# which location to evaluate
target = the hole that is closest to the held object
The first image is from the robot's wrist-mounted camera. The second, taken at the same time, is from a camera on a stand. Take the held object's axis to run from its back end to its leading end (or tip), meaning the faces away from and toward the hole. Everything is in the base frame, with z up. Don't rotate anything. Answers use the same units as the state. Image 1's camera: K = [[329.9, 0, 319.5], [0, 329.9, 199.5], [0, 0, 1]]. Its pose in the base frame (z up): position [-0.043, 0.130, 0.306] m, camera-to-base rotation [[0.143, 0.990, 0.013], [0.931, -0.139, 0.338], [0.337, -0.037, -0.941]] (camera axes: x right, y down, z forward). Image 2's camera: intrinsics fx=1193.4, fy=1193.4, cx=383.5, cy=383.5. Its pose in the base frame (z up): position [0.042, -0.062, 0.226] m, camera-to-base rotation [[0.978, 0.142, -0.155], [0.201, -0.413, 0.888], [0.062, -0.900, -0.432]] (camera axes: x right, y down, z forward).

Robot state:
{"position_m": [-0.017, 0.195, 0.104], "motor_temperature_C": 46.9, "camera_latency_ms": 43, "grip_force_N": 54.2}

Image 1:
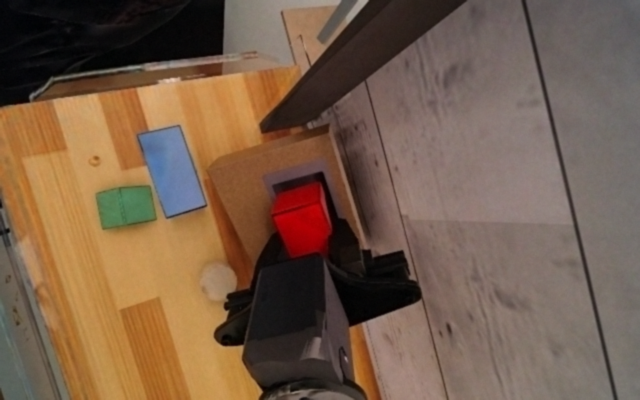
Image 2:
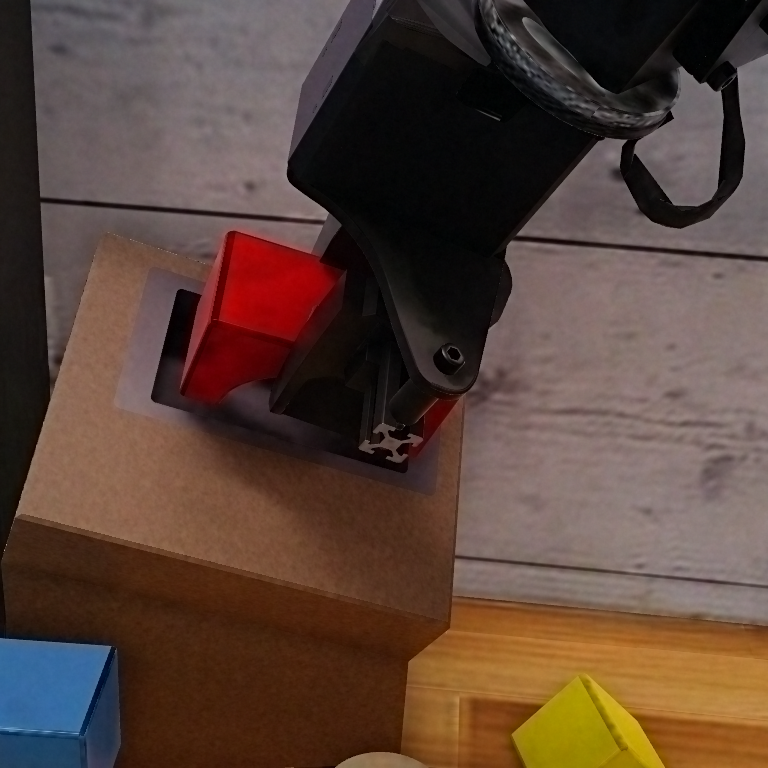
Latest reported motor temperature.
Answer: 46.9 C
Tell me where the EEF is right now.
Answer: [-0.017, 0.195, 0.104]
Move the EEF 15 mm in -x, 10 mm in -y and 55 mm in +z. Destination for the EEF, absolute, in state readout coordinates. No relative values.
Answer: [-0.032, 0.185, 0.159]
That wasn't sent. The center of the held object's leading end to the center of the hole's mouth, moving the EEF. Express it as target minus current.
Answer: [-0.004, 0.001, -0.001]
